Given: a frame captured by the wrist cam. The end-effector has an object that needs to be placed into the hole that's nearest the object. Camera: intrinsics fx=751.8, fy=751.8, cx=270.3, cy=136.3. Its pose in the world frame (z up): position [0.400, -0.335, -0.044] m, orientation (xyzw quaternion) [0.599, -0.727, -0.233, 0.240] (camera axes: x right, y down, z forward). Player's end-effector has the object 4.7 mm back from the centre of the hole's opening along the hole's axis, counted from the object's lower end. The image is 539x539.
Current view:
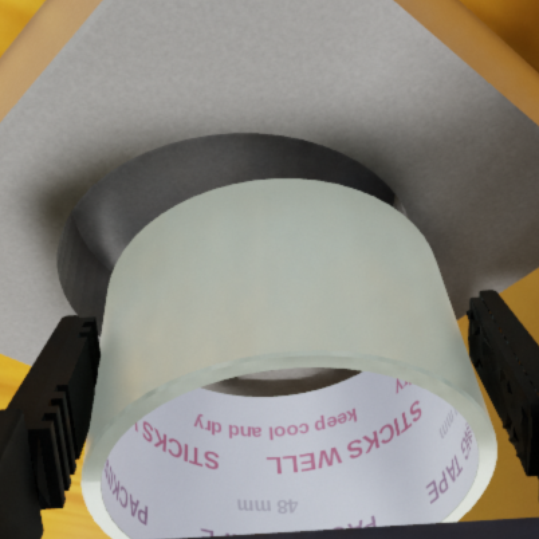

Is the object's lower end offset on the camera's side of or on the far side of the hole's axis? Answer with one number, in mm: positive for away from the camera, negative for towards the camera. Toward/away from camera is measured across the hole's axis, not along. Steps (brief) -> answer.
Leading end at (274, 305), hole at (238, 271)
Gap along the axis ≈ 4.7 mm
Pushed straight in, it lands at (273, 290)
Its miss has a component of 22.1 px away from the camera
Scale that way ≈ 2.57 px/mm
Offset = 22.1 / 2.57 = 8.6 mm
So: +8.6
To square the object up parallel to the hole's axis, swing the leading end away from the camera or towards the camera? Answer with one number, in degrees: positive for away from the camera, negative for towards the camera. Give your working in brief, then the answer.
If it were straight, the object would be seen about 52° from end-on
It's seen about 49° from end-on
Its tail end leans 52 - 49 = 3° towards the camera, so its leading end points away from the camera
So: -3
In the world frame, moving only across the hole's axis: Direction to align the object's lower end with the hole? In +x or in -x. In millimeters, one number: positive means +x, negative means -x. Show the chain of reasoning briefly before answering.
Move right ≈ -8.6 mm, along [-0.13, -0.99, 0.00]
Move away from the camera ≈ -8.6 mm, along [-0.99, 0.13, 0.00]
x: -8.6 × -0.13 + -8.6 × -0.99 = 9.6 mm
So: +9.6
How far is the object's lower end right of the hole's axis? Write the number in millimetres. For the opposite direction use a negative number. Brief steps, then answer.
Leading end at (274, 305), hole at (238, 271)
Gap along the axis ≈ 4.7 mm
Pushed straight in, it lands at (273, 290)
Its miss has a component of 33.5 px right
Scale that way ≈ 3.91 px/mm
Offset = 33.5 / 3.91 = 8.6 mm
So: +8.6
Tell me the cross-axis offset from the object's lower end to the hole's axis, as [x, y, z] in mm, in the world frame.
[9.7, 7.3, 0.0]
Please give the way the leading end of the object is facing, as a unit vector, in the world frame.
[-0.05, 0.01, -1.00]
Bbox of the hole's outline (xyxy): [57, 133, 413, 373]
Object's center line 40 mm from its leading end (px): (288, 450)
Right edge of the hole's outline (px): (413, 258)
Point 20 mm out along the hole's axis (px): (241, 337)
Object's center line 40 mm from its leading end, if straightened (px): (288, 455)
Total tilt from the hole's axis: 3 degrees
